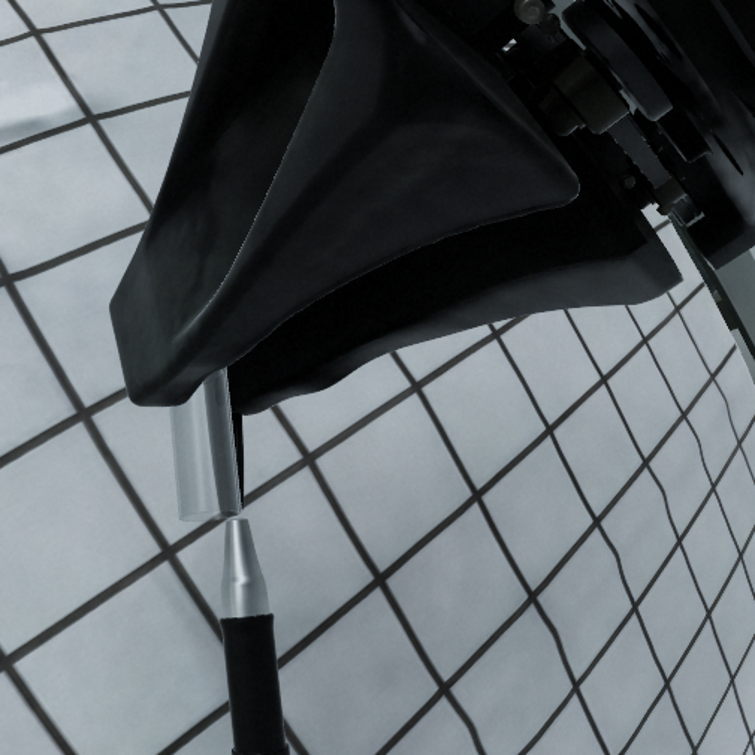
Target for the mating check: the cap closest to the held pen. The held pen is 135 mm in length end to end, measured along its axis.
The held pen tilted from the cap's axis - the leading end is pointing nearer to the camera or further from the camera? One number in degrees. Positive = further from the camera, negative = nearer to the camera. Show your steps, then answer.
Leading end at (236, 518)
30 mm back along its center line: (255, 707)
If it were straight, that would be at (257, 709)
The difference has a component of 1.9 px further from the camera
At about 0.83 px/mm, that's 1.9 / 0.83 = 2.3 mm
Its back end leans asin(2.3 / 30) = 4° that way, so its leading end points nearer to the camera
Final answer: -4

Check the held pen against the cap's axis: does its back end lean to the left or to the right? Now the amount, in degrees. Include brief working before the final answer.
Leading end at (236, 518)
30 mm back along its center line: (255, 707)
If it were straight, that would be at (257, 709)
The difference has a component of 1.0 px to the left
At about 6.39 px/mm, that's 1.0 / 6.39 = 0.2 mm
Its back end leans asin(0.2 / 30) = 0° that way
Final answer: 0°

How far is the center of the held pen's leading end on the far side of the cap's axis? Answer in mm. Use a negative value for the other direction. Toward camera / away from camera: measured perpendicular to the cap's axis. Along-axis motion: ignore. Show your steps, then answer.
Leading end at (236, 518), cap at (210, 516)
Gap along the axis ≈ 0.5 mm
Pushed straight in, it lands at (236, 515)
Its miss has a component of 2.1 px further from the camera
Scale that way ≈ 0.93 px/mm
Offset = 2.1 / 0.93 = 2.3 mm
Final answer: +2.3
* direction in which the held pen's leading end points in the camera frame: [-0.10, -0.99, 0.06]
